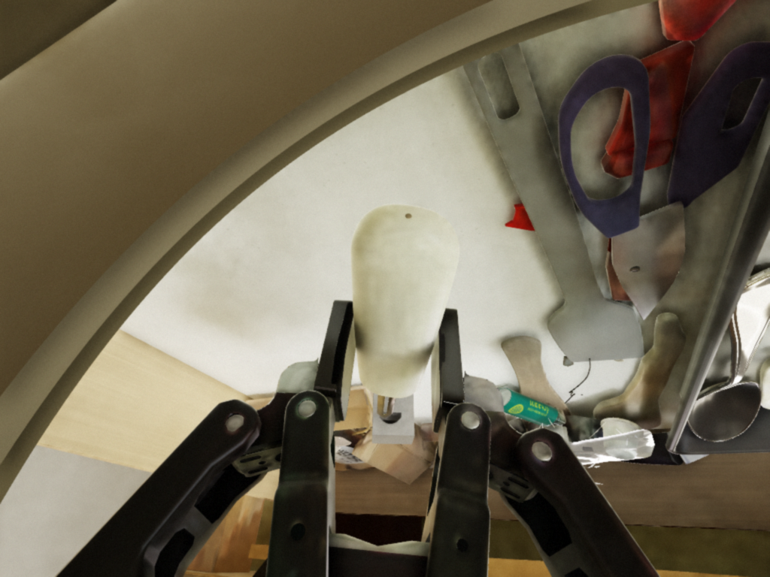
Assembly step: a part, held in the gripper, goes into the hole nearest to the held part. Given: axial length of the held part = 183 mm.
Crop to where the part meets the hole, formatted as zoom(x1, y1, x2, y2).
zoom(330, 370, 430, 470)
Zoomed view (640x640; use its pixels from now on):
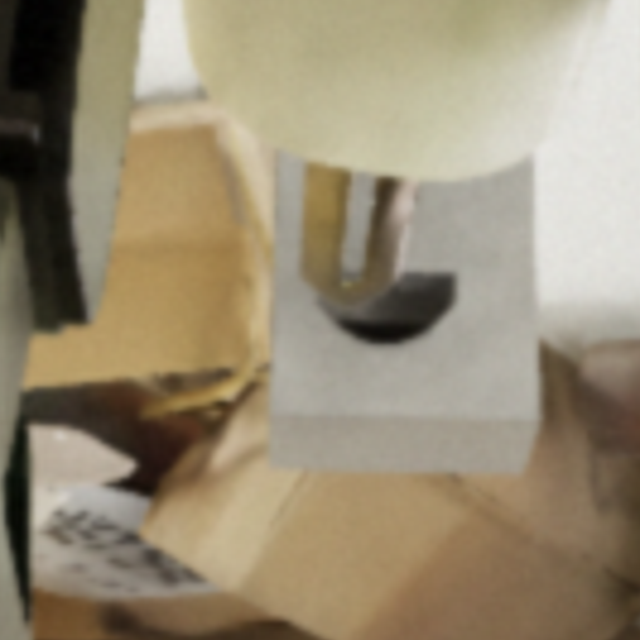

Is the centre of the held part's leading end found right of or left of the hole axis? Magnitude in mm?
Left, 3.8 mm

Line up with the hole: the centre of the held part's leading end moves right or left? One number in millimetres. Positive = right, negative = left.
3.8

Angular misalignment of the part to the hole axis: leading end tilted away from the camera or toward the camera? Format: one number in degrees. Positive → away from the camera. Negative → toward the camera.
1

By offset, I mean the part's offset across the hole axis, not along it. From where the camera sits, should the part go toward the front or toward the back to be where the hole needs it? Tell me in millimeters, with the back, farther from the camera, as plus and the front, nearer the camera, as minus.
+2.9 mm

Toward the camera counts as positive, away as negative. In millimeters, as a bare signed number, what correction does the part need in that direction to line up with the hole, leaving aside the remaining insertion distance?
-2.9
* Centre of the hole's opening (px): (385, 307)
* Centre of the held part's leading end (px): (347, 305)
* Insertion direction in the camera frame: [-0.03, 0.57, 0.82]
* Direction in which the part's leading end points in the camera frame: [-0.04, 0.55, 0.84]
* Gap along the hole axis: 9.3 mm
